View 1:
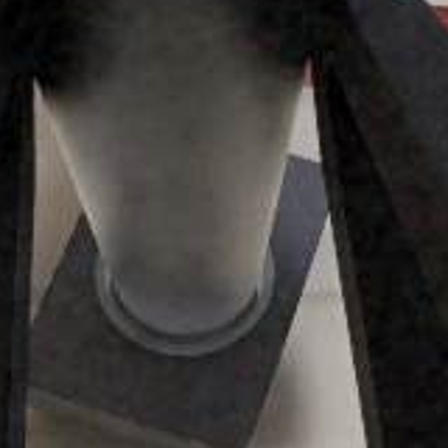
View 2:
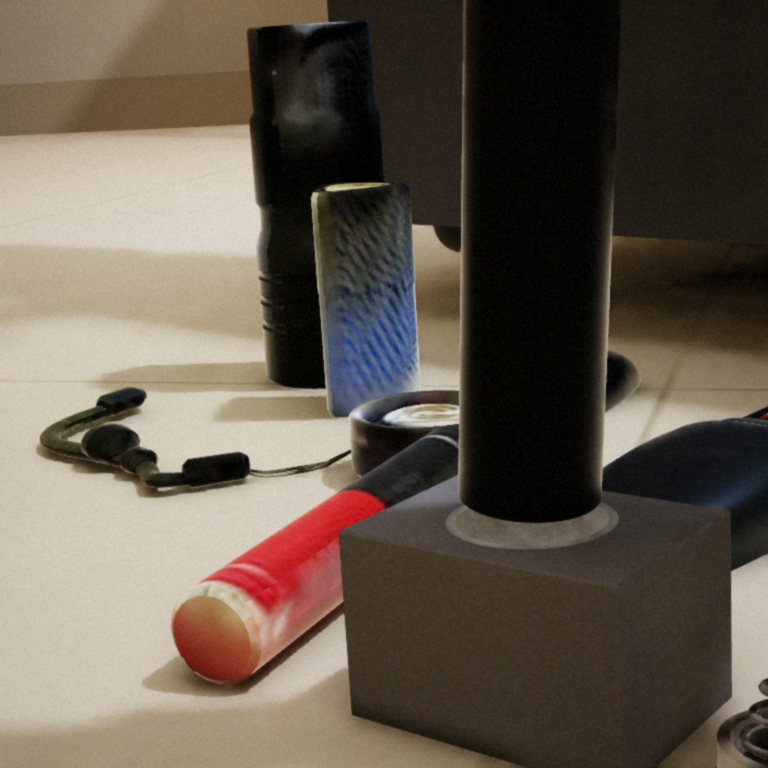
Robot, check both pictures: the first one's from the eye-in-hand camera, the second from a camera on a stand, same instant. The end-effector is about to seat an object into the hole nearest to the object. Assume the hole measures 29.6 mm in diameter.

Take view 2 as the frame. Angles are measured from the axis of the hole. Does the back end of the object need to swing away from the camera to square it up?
Yes
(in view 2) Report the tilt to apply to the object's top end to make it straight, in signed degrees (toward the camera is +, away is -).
-3°
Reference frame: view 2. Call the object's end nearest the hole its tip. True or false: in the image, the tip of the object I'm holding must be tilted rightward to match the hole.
True
